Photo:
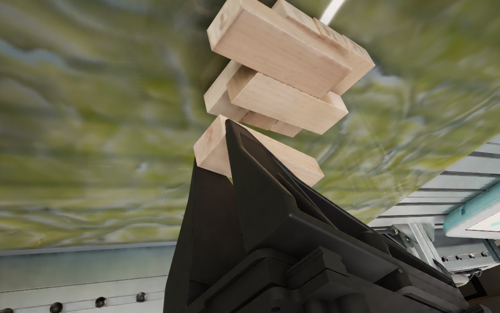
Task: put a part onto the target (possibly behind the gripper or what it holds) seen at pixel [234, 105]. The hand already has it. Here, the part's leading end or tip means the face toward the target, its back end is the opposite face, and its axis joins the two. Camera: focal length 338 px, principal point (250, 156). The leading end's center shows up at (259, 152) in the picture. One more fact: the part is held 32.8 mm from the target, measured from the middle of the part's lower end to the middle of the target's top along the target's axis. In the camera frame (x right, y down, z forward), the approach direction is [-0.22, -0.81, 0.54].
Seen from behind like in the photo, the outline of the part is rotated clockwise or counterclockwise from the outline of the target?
clockwise

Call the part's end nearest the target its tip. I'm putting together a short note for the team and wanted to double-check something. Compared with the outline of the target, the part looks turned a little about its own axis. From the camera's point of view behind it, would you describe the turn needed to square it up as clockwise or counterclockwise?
Counterclockwise

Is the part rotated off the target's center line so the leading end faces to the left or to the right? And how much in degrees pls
4 deg left

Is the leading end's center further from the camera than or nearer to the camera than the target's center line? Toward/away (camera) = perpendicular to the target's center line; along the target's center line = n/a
Further

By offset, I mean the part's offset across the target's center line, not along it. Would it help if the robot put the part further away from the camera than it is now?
No

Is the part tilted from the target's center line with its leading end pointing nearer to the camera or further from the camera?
Further

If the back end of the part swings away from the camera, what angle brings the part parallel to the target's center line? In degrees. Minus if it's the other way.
9

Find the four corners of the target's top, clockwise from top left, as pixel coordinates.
(229, 85), (262, 98), (238, 123), (206, 113)

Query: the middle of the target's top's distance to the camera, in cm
20.7 cm

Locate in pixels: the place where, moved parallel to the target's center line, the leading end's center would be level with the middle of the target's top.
(246, 110)

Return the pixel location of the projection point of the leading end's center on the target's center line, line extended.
(245, 149)
